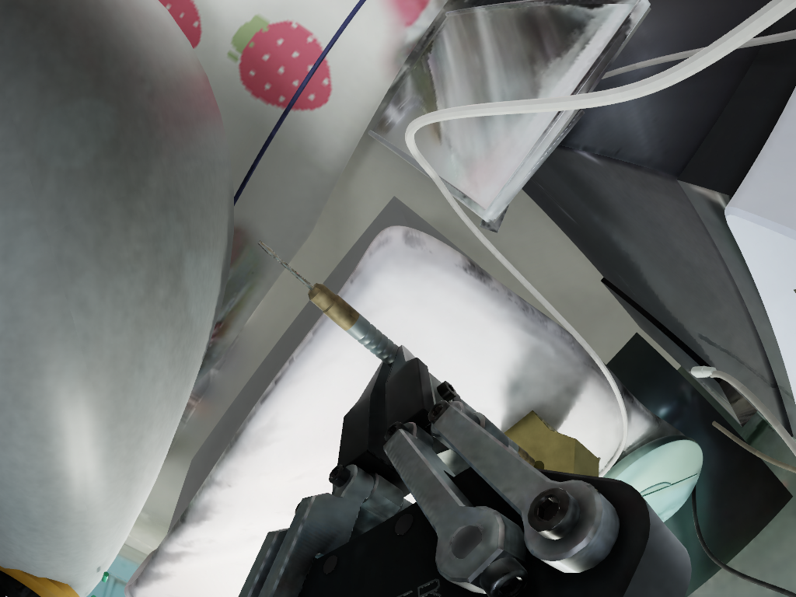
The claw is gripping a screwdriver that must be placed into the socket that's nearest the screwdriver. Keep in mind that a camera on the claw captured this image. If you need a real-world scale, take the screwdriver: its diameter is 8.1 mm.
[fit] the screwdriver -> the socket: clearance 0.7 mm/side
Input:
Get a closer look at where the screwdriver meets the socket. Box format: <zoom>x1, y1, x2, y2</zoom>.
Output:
<zoom>500, 410, 600, 510</zoom>
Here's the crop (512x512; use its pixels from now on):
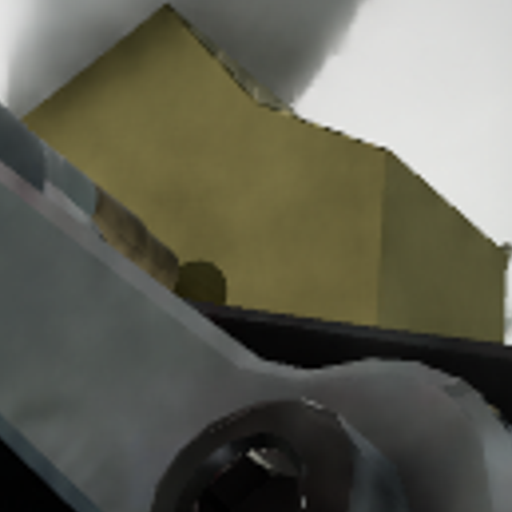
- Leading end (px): [154, 282]
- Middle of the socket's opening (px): [187, 302]
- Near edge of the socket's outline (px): [216, 321]
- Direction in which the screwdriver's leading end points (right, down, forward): [0.69, 0.63, 0.36]
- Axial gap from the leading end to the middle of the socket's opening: 0.0105 m
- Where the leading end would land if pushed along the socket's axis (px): [206, 317]
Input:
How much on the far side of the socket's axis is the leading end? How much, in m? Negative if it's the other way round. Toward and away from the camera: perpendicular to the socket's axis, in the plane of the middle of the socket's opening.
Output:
-0.0033
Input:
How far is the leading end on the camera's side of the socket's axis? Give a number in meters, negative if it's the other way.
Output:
0.0033
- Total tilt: 2 degrees
